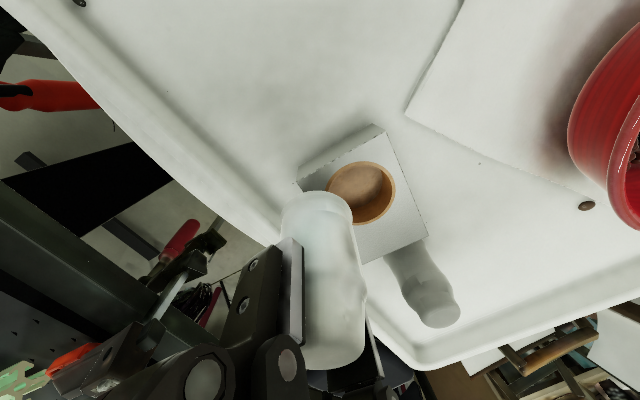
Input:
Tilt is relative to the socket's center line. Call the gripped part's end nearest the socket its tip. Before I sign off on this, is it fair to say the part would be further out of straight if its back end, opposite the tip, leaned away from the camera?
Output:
Yes
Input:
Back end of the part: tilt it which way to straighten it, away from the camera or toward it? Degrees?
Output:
Toward the camera, 7°
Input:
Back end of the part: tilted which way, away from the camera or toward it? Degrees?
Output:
Away from the camera, 7°
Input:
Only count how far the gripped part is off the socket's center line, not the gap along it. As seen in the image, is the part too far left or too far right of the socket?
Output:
Too far left
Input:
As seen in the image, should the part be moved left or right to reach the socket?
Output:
Right
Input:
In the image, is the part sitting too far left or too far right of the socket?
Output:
Left
